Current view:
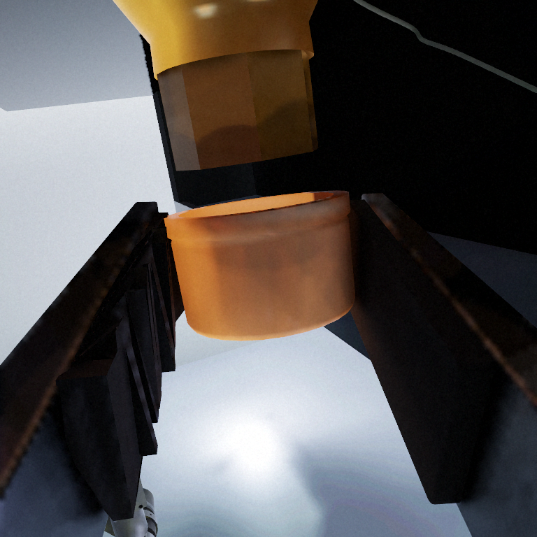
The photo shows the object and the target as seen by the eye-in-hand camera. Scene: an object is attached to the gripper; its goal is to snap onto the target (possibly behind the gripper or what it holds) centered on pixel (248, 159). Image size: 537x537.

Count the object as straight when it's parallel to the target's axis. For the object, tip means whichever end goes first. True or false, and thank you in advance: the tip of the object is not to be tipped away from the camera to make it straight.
True

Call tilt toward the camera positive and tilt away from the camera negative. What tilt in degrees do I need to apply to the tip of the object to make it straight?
+4°

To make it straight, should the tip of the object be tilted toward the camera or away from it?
The tip should be tilted 4° toward the camera.
